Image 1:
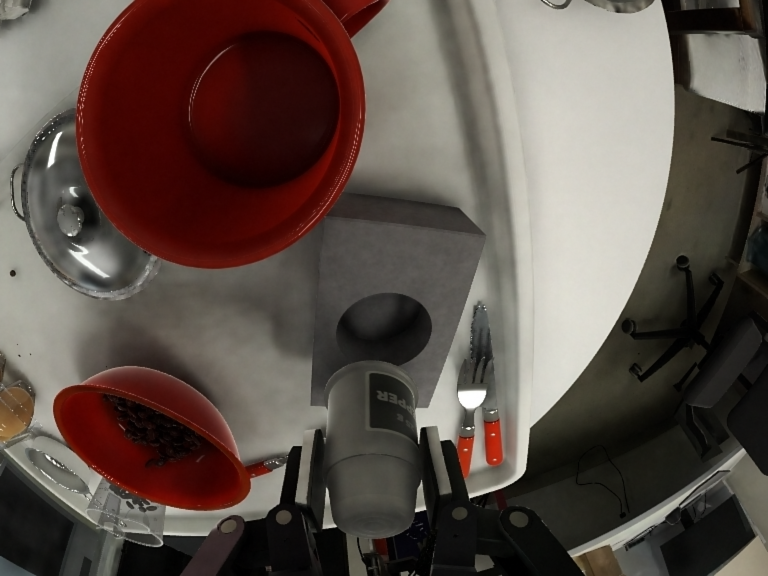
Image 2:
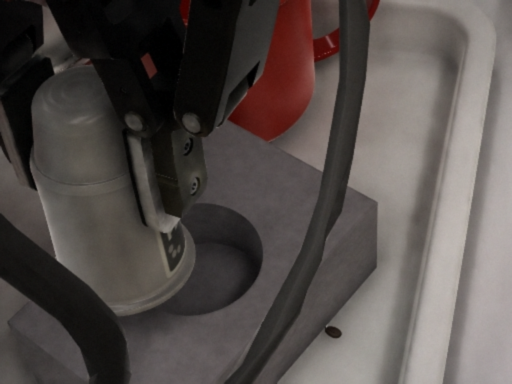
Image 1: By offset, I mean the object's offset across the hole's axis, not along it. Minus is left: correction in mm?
12 mm
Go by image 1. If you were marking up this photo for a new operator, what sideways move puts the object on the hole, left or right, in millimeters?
Right, 12 mm
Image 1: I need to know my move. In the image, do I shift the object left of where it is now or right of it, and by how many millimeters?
Right of it, 12 mm
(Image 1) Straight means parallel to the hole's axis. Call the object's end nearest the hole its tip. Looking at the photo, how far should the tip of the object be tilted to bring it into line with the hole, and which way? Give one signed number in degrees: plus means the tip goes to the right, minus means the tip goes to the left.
-4.2°
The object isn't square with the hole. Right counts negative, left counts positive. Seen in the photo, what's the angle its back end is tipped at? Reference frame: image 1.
4.2°
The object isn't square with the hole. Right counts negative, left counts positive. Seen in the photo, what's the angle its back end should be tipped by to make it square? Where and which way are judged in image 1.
-4.2°
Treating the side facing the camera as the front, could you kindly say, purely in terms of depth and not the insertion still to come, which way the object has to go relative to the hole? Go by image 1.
Toward the front
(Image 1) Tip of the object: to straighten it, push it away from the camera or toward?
Toward
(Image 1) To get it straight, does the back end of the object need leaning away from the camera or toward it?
Away from the camera
